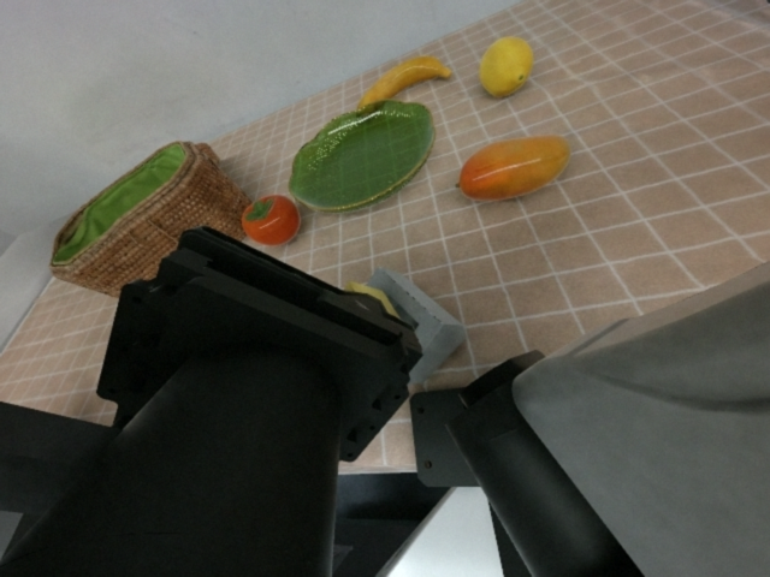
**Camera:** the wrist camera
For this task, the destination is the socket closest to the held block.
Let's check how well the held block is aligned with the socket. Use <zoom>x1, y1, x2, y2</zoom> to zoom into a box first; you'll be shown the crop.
<zoom>320, 250, 470, 400</zoom>
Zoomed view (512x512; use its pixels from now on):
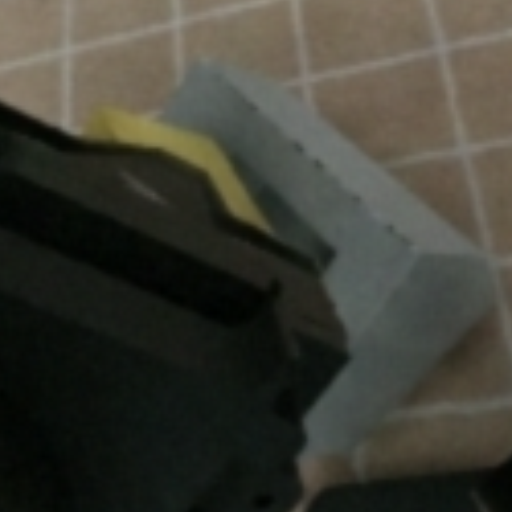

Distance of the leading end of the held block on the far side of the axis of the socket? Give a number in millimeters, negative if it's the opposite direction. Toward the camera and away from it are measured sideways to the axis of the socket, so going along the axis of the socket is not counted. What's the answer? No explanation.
2.5

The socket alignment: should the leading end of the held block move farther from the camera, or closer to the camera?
Closer

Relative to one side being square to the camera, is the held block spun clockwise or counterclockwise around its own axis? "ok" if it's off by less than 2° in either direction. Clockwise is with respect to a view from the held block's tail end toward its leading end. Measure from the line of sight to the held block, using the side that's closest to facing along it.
Clockwise

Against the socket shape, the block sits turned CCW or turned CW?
CW

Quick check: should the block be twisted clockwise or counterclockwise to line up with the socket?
counterclockwise

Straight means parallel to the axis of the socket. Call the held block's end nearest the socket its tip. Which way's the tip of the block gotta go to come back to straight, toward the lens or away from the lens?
Away

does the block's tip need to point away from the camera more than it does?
yes

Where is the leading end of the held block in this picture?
[201, 238]

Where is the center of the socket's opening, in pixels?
[242, 263]

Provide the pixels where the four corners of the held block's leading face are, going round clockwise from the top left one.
[213, 138], [276, 231], [188, 347], [138, 244]

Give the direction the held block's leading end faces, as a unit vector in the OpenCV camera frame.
[0.74, 0.29, 0.61]

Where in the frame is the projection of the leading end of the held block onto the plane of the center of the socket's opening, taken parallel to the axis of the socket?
[234, 240]

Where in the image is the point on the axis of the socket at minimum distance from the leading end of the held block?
[208, 262]
